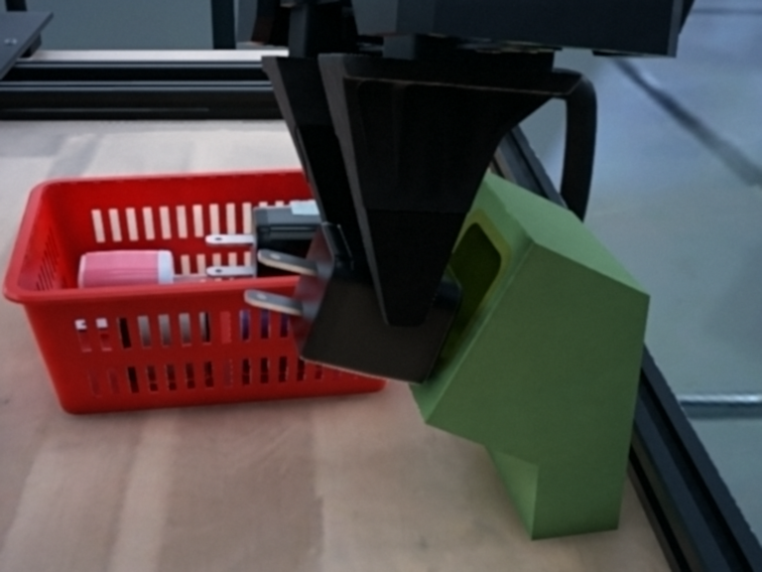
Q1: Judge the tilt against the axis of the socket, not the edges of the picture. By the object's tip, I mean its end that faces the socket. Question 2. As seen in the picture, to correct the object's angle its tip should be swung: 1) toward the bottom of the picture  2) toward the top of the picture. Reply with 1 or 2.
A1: 1

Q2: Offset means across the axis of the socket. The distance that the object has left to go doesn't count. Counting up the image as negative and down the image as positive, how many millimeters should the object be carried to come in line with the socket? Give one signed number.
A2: -11 mm

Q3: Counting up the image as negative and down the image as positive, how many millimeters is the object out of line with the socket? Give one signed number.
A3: +11 mm

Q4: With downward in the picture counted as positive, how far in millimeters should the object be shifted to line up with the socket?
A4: -11 mm

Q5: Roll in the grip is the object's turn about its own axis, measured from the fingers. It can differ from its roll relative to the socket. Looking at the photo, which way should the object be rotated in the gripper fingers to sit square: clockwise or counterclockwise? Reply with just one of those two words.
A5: counterclockwise

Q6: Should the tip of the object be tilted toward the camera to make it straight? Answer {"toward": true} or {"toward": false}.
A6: {"toward": false}
